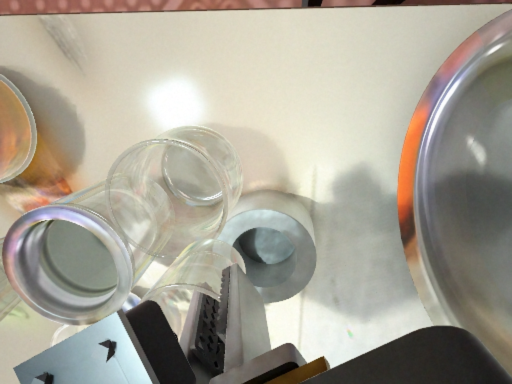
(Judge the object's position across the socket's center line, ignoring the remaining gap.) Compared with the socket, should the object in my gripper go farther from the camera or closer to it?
It should go farther from the camera.
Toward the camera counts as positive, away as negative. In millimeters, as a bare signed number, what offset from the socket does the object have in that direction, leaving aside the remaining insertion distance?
5.1
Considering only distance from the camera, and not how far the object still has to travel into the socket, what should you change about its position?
Move it farther from the camera
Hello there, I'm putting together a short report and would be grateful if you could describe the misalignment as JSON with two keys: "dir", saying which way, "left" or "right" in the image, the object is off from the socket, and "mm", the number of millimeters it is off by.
{"dir": "left", "mm": 28.3}
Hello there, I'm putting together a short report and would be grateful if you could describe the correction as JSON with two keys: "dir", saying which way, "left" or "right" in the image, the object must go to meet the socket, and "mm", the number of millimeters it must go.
{"dir": "right", "mm": 28.3}
